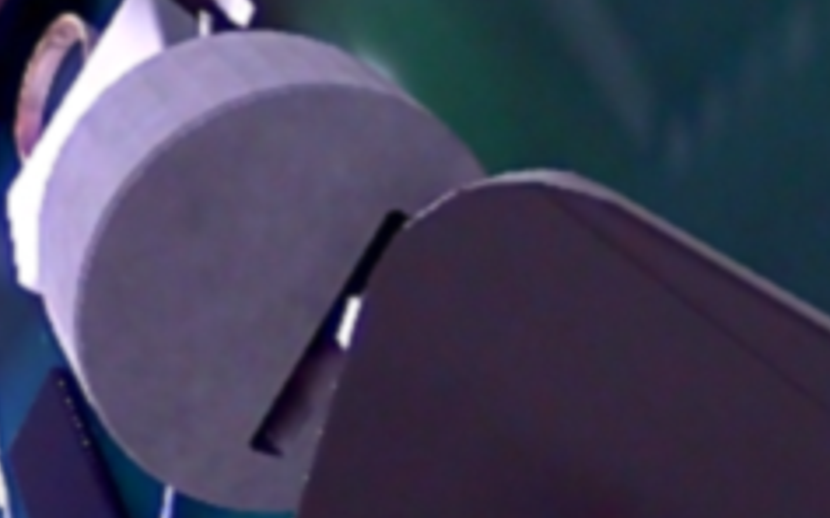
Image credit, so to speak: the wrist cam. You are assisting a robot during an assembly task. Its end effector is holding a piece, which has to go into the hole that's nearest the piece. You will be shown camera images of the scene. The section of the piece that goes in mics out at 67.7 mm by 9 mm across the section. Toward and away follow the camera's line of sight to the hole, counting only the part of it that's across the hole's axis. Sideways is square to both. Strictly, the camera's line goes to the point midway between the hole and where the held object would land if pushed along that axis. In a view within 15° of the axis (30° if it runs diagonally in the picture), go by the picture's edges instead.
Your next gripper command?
Twist the piece 15.2° clockwise, as seen from its tail end. Shift the piece 0.8 cm to the left and 1.0 cm further from the camera. Then slide it straight in.

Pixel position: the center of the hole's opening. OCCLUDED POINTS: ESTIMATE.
[332, 343]

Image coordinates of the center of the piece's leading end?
[353, 319]

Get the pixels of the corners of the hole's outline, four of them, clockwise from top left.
[392, 204], [427, 230], [283, 458], [245, 448]

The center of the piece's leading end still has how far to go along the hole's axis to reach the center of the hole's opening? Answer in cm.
1.0 cm

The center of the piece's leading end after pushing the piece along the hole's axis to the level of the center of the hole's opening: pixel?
[333, 295]

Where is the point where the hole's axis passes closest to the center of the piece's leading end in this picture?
[351, 367]
